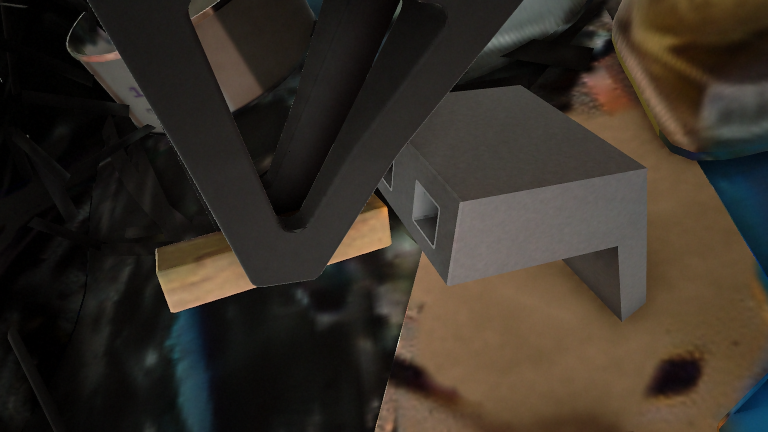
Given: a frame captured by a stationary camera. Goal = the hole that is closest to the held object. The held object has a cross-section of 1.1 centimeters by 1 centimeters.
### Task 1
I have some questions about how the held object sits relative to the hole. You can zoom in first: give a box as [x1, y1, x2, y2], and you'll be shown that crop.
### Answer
[340, 160, 460, 280]
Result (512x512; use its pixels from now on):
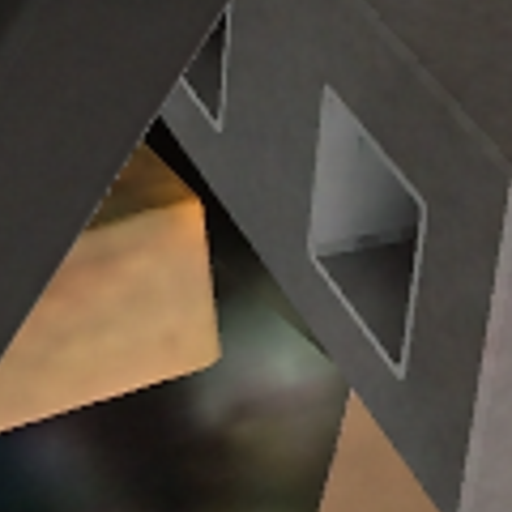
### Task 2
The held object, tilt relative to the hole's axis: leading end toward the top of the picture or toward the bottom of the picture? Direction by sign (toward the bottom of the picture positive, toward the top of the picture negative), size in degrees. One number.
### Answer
-6
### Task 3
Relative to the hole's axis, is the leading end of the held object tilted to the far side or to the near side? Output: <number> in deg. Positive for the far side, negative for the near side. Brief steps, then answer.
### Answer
If it were straight, the held object would be seen about 71° from end-on
It's seen about 74° from end-on
Its rear end leans 74 - 71 = 3° to the far side, so its leading end points to the near side
Answer: -3
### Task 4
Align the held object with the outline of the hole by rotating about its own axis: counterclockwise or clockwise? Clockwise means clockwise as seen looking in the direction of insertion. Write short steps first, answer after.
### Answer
Across its leading end, its midline runs from (165, 158) to (186, 321)
Matched to the hole, that would run from (171, 165) to (180, 313)
So it's rolled about 10° counterclockwise
Answer: clockwise
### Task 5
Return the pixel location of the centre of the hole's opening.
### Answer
(363, 231)
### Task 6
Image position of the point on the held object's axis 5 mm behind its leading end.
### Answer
(89, 267)
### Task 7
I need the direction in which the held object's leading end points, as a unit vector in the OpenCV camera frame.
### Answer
[0.92, -0.27, 0.28]
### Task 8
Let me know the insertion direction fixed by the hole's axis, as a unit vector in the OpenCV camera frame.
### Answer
[0.93, -0.17, 0.33]
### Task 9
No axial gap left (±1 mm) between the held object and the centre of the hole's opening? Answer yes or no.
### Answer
no
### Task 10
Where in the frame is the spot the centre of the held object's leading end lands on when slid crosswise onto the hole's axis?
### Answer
(175, 266)
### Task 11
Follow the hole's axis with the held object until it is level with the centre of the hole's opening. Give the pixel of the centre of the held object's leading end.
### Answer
(365, 207)
